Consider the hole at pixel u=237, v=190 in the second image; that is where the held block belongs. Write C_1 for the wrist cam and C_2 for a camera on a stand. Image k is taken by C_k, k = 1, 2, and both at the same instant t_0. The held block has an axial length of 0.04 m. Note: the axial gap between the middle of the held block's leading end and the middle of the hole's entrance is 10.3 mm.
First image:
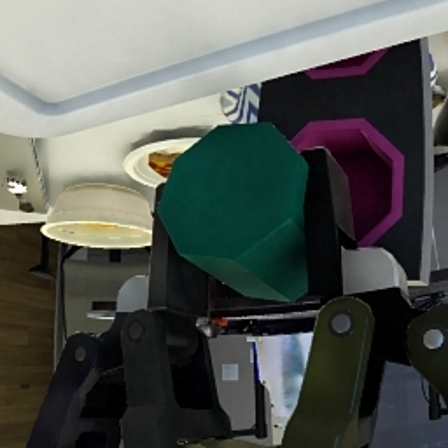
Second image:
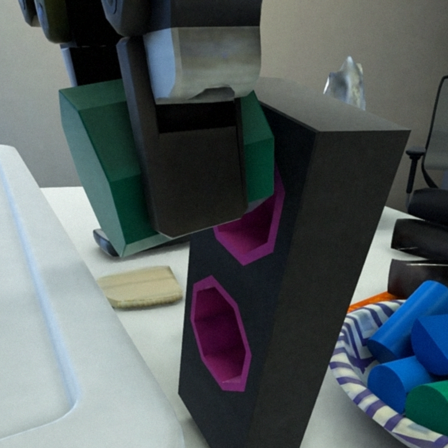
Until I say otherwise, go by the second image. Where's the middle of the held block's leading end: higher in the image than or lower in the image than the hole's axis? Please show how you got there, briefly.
Leading end at x=236, y=141, hole at x=237, y=190
Gap along the axis ≈ 10.3 mm
Pushed straight in, it lands at x=266, y=140
Its miss has a component of 48.0 px toward the top of the picture
Scale that way ≈ 3.3 px/mm
Offset = 48.0 / 3.3 = 14.5 mm
Answer: higher
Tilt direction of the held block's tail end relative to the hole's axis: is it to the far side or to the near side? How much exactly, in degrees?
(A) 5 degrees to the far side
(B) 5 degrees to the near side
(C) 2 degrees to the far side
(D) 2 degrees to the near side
A
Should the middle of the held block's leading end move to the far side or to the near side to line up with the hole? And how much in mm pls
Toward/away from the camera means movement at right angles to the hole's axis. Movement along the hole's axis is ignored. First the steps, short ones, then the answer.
The second image: leading end at x=236, y=141, hole at x=237, y=190
The first image: leading end at x=282, y=242, hole at x=331, y=186
Let g be the gap along the axis, d the offset away from the second image's camera, and s the offset downward in the second image
s ≈ -14.5 mm
In the second image it looks -1.2 mm out along the axis: 0.86 g + 0.52 d + 0.03 s = -1.2
In the first image it looks 23.1 mm across the axis (down is positive): -0.89 d - 0.45 s = 23.1
Solving: g = 10.4 mm, d = -18.6 mm
Answer: far side, 18.6 mm
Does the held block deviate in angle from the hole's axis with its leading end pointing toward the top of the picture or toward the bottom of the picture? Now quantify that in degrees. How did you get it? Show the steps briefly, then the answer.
Leading end at x=236, y=141
30 mm back along its center line: x=131, y=169
If it were straight, that would be at x=128, y=144
The difference has a component of 25.0 px toward the bottom of the picture
At about 4.31 px/mm, that's 25.0 / 4.31 = 5.8 mm
Its tail end leans asin(5.8 / 30) = 11° that way, so its leading end points toward the top of the picture
Answer: up, 11 degrees
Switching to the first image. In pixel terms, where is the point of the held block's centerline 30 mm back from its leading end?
x=242, y=202
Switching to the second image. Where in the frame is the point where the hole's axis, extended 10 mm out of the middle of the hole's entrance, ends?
x=211, y=193
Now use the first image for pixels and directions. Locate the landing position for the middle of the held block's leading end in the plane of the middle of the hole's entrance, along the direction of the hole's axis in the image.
x=293, y=247
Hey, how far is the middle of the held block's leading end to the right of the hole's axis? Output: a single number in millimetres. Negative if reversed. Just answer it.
-14.8
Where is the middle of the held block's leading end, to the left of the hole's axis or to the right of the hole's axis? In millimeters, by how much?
left, 14.8 mm
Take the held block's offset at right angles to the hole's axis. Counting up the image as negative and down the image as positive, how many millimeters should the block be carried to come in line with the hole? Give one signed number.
-18.4 mm
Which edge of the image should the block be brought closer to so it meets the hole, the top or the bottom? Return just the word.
top
